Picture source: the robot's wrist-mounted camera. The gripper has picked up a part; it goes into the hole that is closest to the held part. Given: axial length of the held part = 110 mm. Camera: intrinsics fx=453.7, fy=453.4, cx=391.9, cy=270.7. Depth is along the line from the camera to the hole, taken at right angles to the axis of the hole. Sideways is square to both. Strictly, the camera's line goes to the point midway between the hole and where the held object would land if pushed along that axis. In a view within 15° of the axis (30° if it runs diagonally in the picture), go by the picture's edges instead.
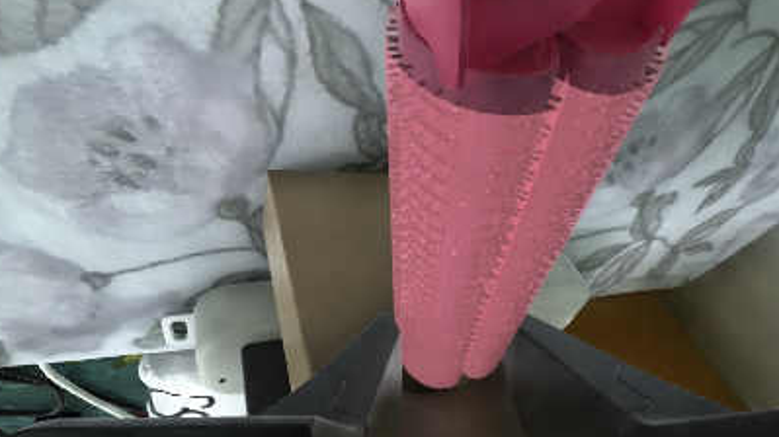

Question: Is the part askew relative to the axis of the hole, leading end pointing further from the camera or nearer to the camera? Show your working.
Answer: If it were straight, the part would be seen about 41° from end-on
It's seen about 22° from end-on
Its rear end leans 41 - 22 = 19° nearer to the camera, so its leading end points further from the camera
So: further
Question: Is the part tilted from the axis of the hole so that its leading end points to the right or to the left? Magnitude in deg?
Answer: 7° right
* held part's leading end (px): [448, 339]
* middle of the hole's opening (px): [421, 347]
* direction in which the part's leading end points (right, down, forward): [0.02, 0.50, 0.86]
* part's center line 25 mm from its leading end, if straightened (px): [488, 275]
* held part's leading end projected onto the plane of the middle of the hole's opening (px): [440, 352]
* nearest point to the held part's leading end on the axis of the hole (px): [428, 334]
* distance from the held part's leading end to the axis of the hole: 5.3 mm
